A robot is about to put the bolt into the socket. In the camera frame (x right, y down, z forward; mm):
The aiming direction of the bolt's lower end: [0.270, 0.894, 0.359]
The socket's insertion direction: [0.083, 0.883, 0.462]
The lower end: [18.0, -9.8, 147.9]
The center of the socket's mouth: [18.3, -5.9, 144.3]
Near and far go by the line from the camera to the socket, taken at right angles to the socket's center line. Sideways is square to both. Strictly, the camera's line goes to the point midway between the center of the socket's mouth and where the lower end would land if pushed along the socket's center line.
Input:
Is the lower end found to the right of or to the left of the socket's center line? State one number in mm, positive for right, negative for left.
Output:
-0.6

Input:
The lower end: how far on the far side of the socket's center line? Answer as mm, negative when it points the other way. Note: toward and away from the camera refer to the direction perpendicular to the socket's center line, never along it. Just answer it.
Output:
5.0

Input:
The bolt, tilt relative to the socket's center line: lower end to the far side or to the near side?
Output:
Near side

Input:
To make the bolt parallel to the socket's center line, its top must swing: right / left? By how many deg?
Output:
11.4 deg right
